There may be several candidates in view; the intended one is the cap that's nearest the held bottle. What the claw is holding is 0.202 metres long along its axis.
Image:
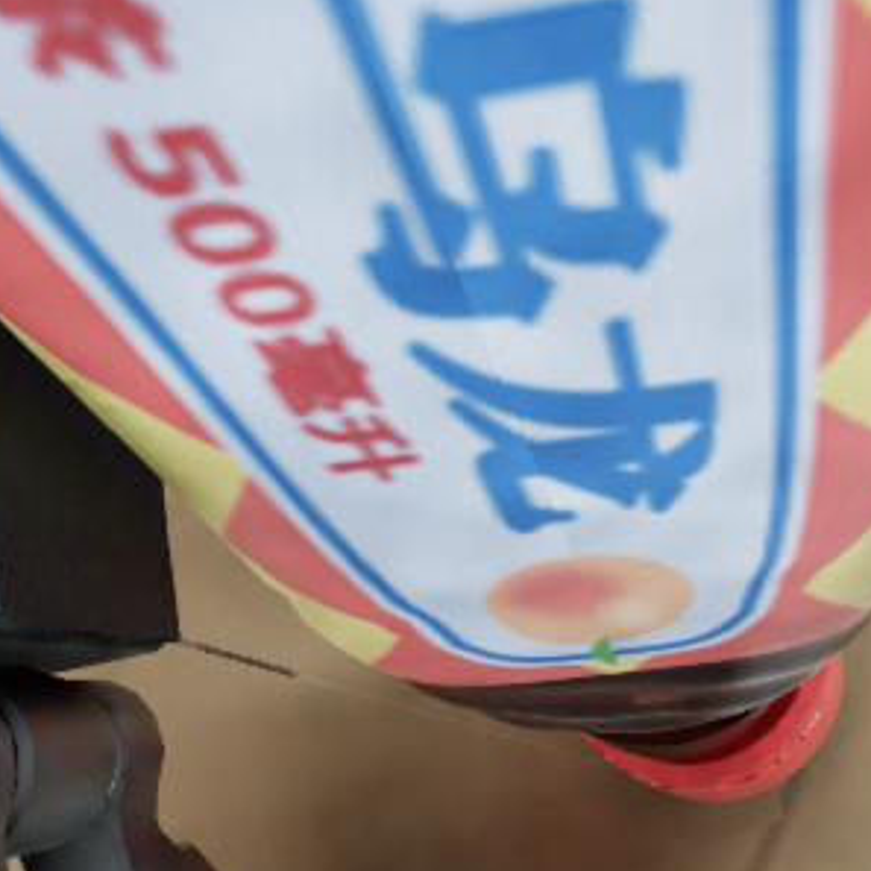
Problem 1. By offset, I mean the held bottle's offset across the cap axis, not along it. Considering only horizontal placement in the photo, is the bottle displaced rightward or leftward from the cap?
It's displaced leftward.

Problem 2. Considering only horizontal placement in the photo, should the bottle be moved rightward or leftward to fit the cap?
It should be moved rightward.

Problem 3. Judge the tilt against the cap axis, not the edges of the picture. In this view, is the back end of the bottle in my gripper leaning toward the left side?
No

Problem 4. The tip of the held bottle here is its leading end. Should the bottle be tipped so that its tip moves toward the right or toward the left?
Its tip should move toward the right.
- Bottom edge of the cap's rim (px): (694, 765)
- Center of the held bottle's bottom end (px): (665, 637)
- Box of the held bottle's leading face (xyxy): [547, 528, 788, 758]
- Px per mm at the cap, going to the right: 6.8
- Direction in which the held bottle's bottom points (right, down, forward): [0.16, 0.50, 0.85]
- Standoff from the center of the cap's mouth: 4.8 mm
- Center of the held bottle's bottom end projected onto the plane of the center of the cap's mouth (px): (675, 647)

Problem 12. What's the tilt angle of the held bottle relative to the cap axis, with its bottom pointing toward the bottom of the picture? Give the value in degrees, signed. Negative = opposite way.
3

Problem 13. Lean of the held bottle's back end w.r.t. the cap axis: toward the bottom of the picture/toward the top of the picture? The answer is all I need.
Up

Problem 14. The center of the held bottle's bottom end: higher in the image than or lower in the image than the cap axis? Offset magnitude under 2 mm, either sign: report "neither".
neither
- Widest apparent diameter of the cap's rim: 243 px
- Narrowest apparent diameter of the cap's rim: 227 px
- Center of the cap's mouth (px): (689, 642)
